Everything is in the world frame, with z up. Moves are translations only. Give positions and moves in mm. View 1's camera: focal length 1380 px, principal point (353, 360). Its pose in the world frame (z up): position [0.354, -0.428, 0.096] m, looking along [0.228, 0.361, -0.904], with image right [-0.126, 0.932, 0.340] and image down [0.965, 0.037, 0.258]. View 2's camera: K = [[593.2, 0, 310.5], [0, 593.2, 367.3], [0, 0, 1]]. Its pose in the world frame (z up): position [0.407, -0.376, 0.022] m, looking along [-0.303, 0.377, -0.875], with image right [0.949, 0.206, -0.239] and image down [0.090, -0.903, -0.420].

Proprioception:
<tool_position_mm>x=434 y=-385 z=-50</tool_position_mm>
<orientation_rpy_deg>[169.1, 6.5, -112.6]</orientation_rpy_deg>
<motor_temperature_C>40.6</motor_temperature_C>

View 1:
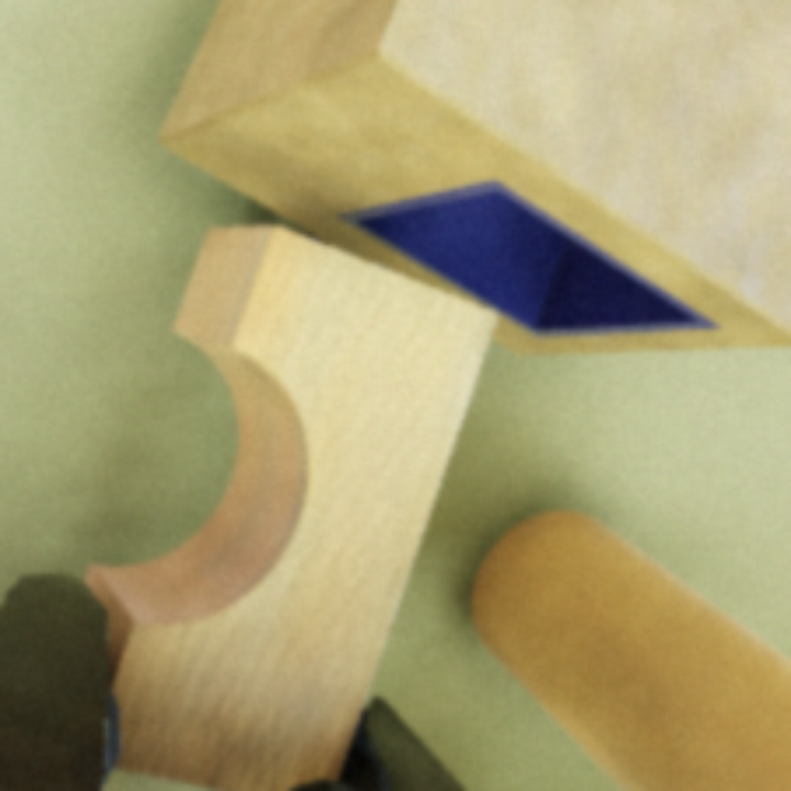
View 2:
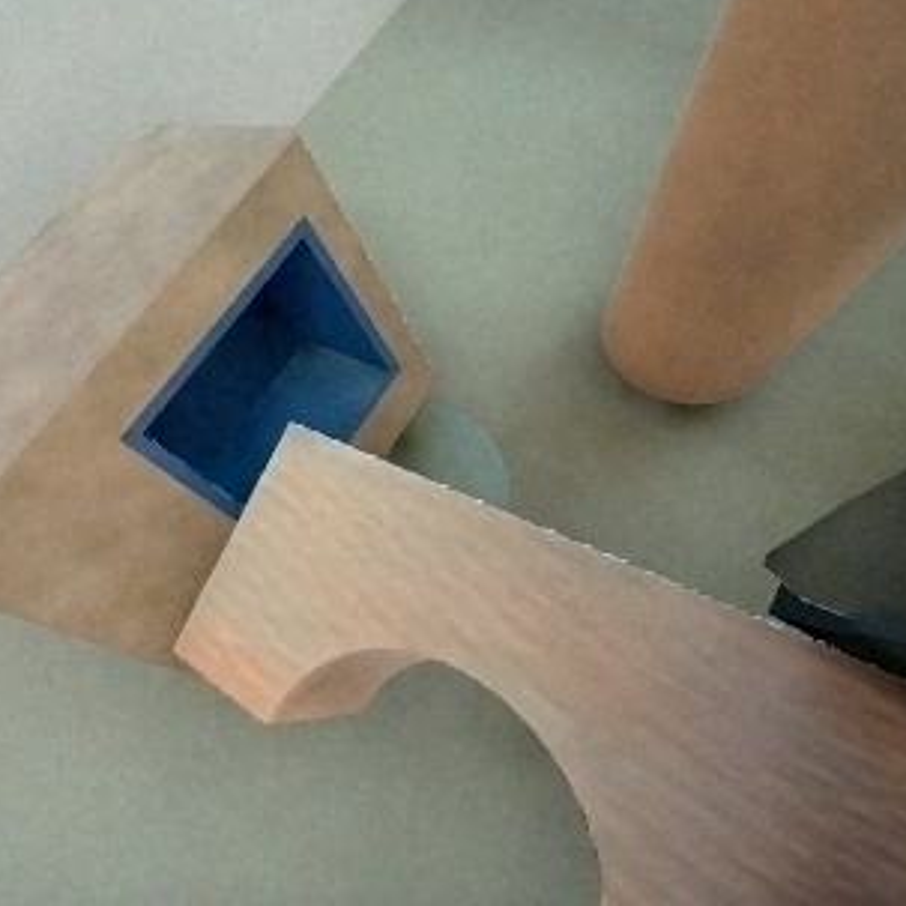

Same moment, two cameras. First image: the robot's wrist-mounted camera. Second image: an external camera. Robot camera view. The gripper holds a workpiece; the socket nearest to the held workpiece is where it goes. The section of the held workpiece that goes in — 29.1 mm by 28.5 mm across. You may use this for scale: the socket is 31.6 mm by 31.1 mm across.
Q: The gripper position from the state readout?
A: x=434 y=-385 z=-50
